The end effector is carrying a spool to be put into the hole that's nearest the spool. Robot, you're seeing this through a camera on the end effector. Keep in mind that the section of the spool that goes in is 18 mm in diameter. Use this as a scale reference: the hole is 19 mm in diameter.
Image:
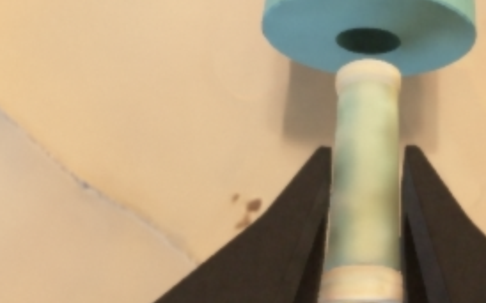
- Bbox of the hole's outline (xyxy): [335, 27, 400, 54]
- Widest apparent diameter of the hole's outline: 65 px
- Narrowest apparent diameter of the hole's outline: 27 px
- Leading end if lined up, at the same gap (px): (366, 75)
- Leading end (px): (368, 74)
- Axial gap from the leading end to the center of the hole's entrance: 10.3 mm
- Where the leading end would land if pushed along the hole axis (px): (370, 41)
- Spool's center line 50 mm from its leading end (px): (363, 269)
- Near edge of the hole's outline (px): (368, 27)
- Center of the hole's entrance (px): (368, 41)

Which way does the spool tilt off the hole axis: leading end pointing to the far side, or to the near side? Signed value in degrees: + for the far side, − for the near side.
+12

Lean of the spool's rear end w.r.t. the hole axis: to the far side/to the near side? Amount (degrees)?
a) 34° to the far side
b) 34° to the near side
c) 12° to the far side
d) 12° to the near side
d
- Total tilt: 12°
